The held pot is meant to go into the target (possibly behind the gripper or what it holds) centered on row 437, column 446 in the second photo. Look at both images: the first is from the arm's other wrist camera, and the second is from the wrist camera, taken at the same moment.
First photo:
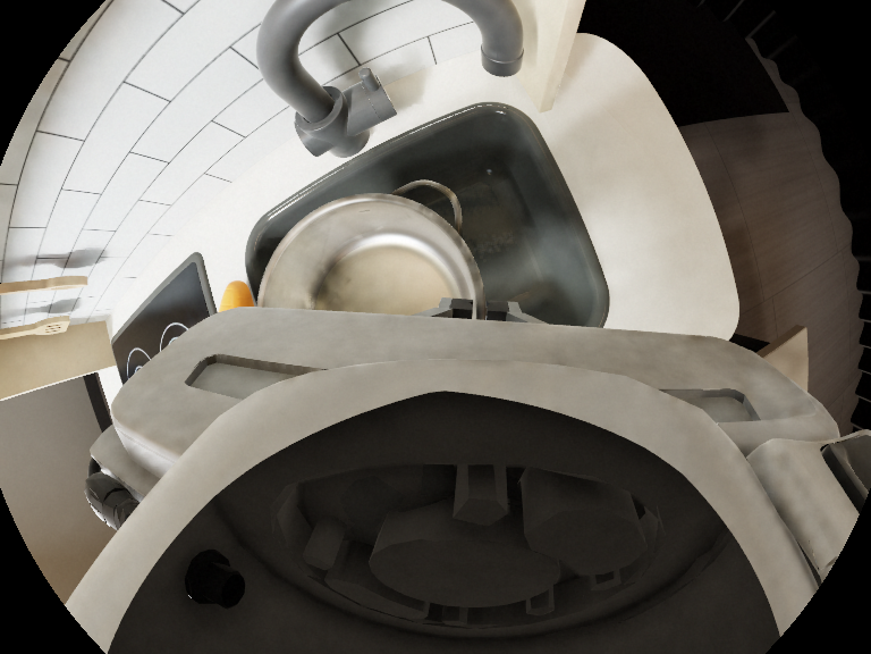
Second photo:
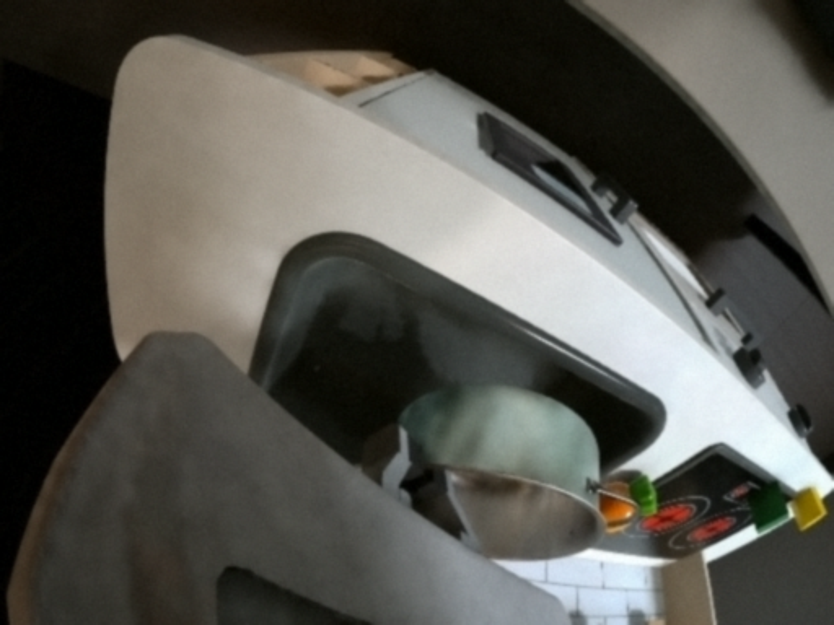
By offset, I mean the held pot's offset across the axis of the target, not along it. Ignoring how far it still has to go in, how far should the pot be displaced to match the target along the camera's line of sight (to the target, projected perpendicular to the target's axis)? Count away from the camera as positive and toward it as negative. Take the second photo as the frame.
+11.4 mm
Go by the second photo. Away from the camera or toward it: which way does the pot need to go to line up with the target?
away
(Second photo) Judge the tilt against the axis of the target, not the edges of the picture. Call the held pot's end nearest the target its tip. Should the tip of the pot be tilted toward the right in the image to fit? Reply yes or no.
no
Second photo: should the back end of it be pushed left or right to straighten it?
right
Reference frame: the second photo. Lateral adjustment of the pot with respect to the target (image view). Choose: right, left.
Left
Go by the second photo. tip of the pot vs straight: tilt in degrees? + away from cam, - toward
-2.3°
